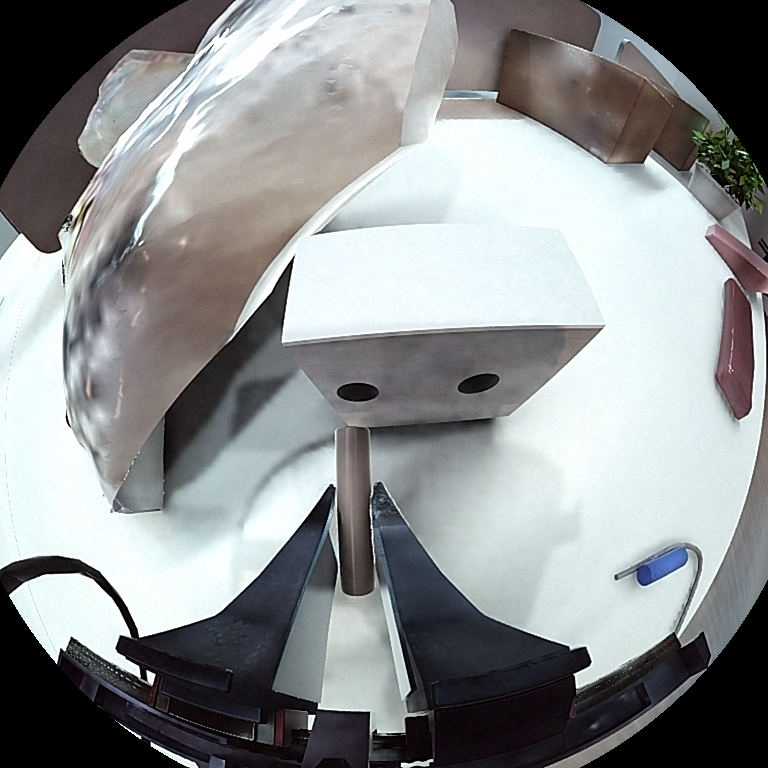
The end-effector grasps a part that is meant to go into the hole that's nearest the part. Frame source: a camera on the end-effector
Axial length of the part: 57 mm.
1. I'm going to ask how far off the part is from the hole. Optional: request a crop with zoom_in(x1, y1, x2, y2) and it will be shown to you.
zoom_in(210, 320, 490, 600)
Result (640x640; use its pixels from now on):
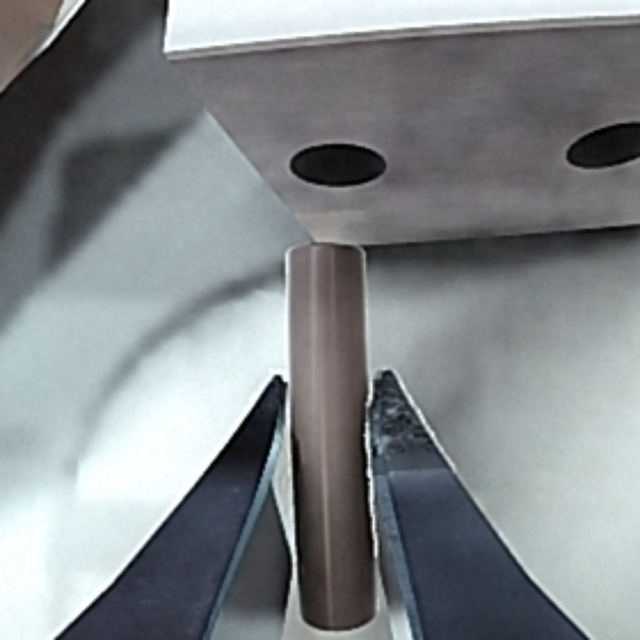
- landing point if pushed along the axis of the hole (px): (324, 189)
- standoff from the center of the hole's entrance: 9.7 mm

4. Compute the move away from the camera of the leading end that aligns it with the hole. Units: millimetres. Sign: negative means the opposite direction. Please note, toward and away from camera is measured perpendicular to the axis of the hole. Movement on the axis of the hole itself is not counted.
-10.6

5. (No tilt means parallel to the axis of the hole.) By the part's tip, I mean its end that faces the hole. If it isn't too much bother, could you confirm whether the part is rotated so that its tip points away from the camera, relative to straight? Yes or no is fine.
No

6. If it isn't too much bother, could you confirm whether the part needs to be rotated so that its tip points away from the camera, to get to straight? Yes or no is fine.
Yes
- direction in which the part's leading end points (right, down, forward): [-0.04, -0.96, 0.29]

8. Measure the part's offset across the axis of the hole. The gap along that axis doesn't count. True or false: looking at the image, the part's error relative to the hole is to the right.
False

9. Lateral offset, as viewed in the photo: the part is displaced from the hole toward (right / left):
Left
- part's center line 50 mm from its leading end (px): (337, 569)
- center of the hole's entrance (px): (338, 167)
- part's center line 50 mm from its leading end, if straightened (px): (338, 576)
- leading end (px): (325, 250)
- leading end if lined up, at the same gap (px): (339, 233)
